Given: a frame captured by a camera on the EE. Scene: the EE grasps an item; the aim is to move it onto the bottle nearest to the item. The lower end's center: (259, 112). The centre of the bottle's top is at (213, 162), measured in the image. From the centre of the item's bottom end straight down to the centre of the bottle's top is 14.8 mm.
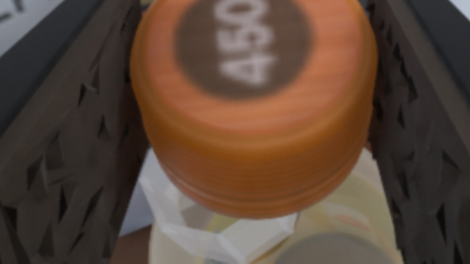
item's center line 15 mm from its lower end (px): (254, 54)
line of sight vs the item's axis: 29°
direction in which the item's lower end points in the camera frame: [0.02, 0.64, 0.76]
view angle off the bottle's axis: 29°
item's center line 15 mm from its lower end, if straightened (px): (231, 60)
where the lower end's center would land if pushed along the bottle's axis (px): (280, 152)
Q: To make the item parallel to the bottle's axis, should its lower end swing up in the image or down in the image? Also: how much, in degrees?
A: up, 3°
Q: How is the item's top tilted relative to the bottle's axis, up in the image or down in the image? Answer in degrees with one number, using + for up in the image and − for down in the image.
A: 3
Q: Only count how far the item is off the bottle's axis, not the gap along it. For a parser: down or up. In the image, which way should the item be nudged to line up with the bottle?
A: down
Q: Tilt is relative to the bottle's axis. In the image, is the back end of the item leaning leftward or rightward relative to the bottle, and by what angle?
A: Rightward, 11°
